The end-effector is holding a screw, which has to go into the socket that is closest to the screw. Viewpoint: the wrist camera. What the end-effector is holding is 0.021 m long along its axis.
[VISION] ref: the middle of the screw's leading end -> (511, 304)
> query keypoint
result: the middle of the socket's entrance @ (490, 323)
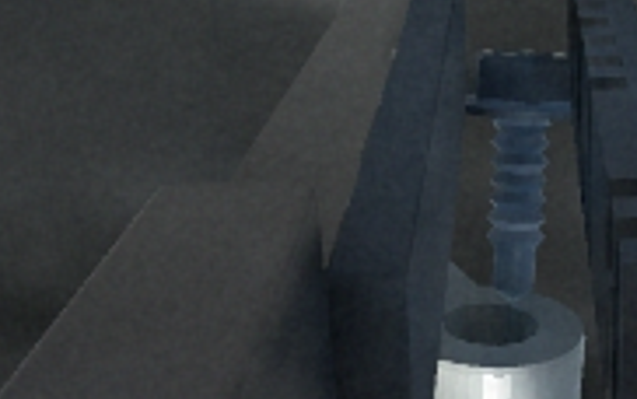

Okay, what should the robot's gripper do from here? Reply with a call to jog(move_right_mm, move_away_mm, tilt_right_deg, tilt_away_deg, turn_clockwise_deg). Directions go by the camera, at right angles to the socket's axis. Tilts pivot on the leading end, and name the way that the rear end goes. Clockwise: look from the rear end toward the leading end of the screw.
jog(-1.6, -3.8, 1, -9, 0)
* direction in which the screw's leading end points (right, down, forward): [-0.06, 0.99, 0.13]
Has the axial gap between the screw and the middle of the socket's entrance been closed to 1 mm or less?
yes
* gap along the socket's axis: 0 mm
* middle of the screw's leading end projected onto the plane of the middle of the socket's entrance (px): (511, 305)
